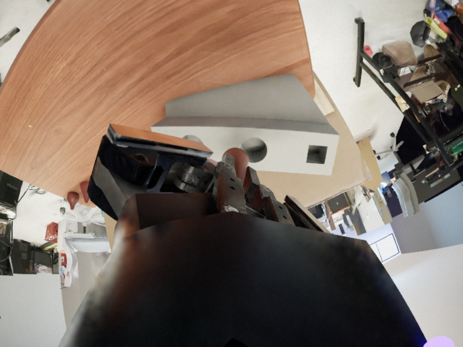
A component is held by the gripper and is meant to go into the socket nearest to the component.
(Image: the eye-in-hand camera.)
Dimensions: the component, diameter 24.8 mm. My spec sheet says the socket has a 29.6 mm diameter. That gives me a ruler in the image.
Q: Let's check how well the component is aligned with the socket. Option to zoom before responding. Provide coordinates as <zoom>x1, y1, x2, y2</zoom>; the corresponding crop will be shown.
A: <zoom>180, 90, 290, 200</zoom>
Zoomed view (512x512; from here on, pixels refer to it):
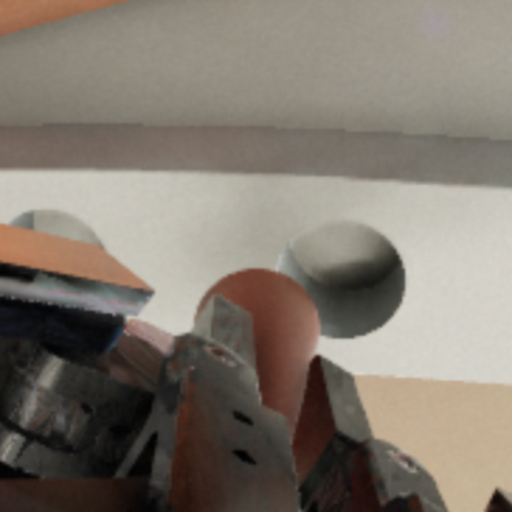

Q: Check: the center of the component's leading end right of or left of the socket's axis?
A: Left

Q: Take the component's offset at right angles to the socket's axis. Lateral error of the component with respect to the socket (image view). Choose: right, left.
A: Left

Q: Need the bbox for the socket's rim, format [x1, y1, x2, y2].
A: [275, 219, 405, 338]

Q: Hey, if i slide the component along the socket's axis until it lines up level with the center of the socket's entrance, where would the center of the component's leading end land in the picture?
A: [278, 264]

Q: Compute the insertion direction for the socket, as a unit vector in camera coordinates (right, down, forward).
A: [0.16, -0.49, 0.85]

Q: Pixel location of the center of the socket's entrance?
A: [340, 280]

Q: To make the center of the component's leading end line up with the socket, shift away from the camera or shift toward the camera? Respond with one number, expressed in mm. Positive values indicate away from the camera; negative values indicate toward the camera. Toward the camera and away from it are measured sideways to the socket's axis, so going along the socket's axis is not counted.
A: 0

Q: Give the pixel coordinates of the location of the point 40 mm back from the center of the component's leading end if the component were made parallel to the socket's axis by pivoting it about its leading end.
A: [220, 440]

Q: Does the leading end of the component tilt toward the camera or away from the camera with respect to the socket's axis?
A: Away

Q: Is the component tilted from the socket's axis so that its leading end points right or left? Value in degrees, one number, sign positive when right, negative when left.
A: -7

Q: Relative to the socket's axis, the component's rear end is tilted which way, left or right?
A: Right

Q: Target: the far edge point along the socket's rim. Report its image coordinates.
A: [325, 336]

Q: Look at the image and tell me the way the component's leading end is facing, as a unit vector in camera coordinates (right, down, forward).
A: [0.00, -0.32, 0.95]

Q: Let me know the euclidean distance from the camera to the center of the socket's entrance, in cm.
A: 22.2 cm

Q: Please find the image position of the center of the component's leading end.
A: [256, 330]
